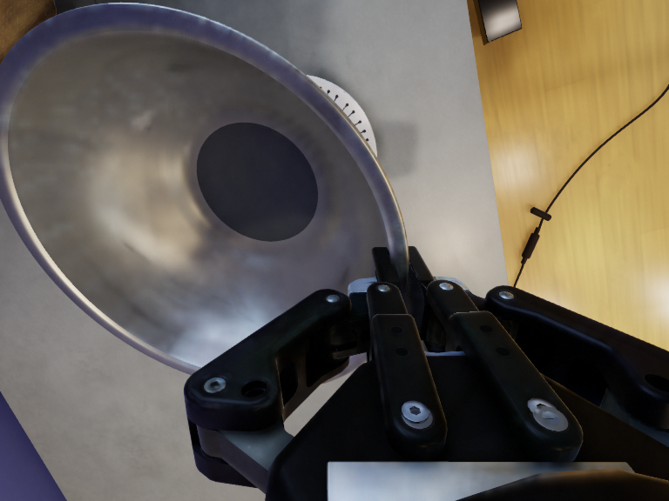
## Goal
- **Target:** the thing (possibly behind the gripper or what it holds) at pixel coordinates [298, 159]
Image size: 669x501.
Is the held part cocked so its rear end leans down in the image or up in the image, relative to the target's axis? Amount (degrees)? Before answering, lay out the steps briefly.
Leading end at (256, 187)
50 mm back along its center line: (219, 228)
If it were straight, that would be at (230, 200)
The difference has a component of 30.0 px down in the image
At about 1.94 px/mm, that's 30.0 / 1.94 = 15.5 mm
Its rear end leans asin(15.5 / 50) = 18° that way, so its leading end points up in the image
Answer: down, 18°
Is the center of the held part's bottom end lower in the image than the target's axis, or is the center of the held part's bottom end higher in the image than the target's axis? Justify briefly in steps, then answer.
Leading end at (256, 187), target at (298, 159)
Gap along the axis ≈ 21.5 mm
Pushed straight on, it lands at (265, 183)
Its miss has a component of 23.7 px down in the image
Scale that way ≈ 1.51 px/mm
Offset = 23.7 / 1.51 = 15.7 mm
Answer: lower
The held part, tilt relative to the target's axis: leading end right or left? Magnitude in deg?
right, 9°
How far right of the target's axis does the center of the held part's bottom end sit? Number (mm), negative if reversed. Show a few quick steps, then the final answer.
Leading end at (256, 187), target at (298, 159)
Gap along the axis ≈ 21.5 mm
Pushed straight on, it lands at (265, 183)
Its miss has a component of 34.3 px left
Scale that way ≈ 1.47 px/mm
Offset = 34.3 / 1.47 = 23.3 mm
Answer: -23.3
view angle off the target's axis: 10°
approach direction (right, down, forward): [0.06, -0.29, 0.95]
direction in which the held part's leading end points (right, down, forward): [0.22, -0.57, 0.79]
